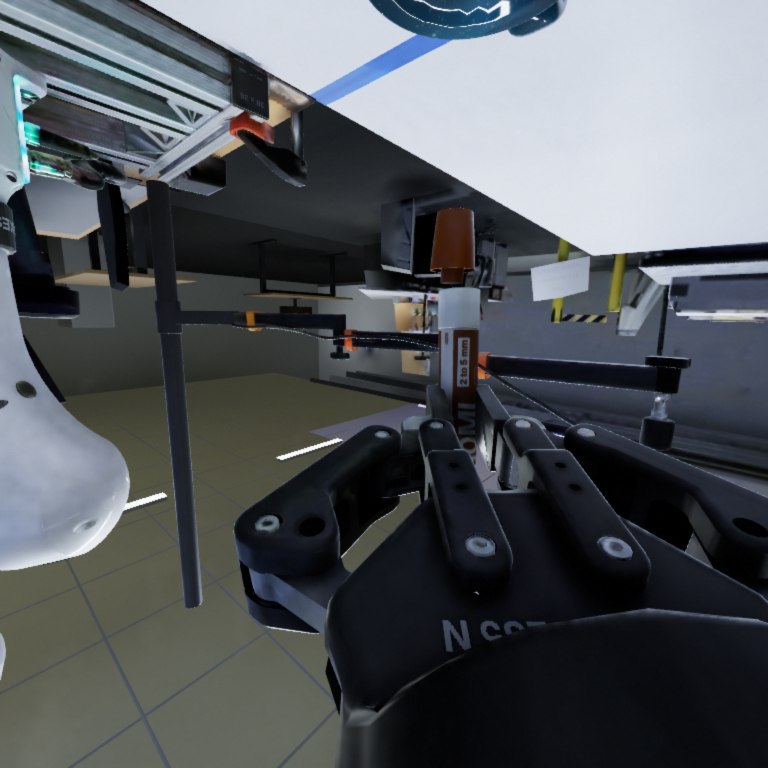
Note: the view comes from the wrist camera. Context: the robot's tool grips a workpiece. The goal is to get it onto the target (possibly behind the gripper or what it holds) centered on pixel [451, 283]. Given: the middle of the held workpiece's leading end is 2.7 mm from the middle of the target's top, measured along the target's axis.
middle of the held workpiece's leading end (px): (459, 290)
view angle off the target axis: 85 degrees
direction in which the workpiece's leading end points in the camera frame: [0.00, -1.00, -0.09]
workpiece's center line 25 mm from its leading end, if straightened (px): (456, 348)
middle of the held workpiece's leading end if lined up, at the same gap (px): (451, 289)
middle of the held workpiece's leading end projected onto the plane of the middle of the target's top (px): (459, 284)

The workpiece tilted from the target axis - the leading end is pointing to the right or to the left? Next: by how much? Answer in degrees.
2 degrees left

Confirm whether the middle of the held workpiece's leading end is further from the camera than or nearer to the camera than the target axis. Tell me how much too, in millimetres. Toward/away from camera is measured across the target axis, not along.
Unclear from this view: somewhere between 9.0 mm nearer and 11.0 mm further. A closer look or another angle would help.

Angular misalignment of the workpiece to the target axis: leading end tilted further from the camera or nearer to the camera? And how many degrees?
5 degrees further

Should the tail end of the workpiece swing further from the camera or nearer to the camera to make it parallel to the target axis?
further
